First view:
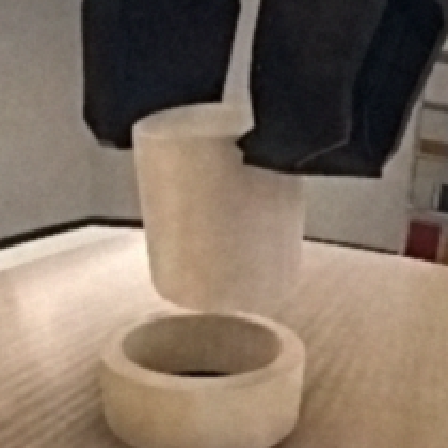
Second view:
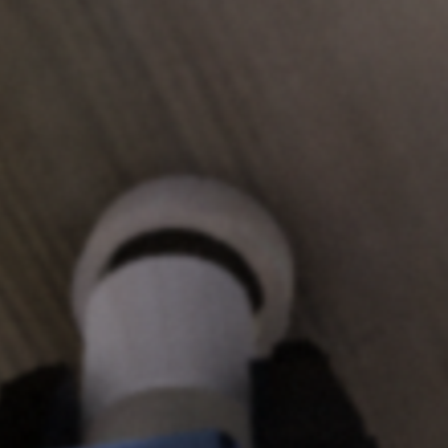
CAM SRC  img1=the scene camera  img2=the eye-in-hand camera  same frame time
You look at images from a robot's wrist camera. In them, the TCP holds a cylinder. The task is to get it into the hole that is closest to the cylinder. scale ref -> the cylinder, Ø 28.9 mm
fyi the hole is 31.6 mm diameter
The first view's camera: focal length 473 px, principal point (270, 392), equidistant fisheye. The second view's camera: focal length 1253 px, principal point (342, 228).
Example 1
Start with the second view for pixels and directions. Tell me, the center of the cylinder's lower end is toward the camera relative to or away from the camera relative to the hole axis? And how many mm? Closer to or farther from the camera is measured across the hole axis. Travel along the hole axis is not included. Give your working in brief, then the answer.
The second view: leading end at (169, 316), hole at (179, 306)
The first view: leading end at (226, 270), hole at (202, 339)
Let g be the gap along the axis, d the offset away from the second view's camera, and s the offset to the right in the second view
s ≈ -1.1 mm
In the second view it looks 2.3 mm out along the axis: 0.5 g + 0.87 d = 2.3
In the first view it looks 13.5 mm out along the axis: 0.93 g - 0.13 d - 0.35 s = 13.5
Solving: g = 13.4 mm, d = -5.1 mm
=> Toward, 5.1 mm
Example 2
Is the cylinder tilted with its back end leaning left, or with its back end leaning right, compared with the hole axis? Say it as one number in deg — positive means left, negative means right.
-13
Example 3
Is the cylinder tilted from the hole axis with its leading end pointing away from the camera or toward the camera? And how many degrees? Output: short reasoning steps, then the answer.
Leading end at (169, 316)
20 mm back along its center line: (171, 400)
If it were straight, that would be at (149, 376)
The difference has a component of 19.5 px away from the camera
At about 5.2 px/mm, that's 19.5 / 5.2 = 3.8 mm
Its back end leans asin(3.8 / 20) = 11° that way, so its leading end points toward the camera
=> Toward, 11°
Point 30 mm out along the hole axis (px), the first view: (207, 184)
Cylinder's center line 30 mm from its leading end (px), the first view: (219, 116)
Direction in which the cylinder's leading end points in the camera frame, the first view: [-0.01, 0.70, 0.71]
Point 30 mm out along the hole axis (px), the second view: (151, 392)
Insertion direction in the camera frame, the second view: [0.03, -0.42, 0.91]
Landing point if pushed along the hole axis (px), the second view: (180, 282)
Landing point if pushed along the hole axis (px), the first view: (223, 334)
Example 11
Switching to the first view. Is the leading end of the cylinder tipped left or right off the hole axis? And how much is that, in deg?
Right, 5°
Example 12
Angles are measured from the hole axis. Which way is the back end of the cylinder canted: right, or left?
It's canted left.
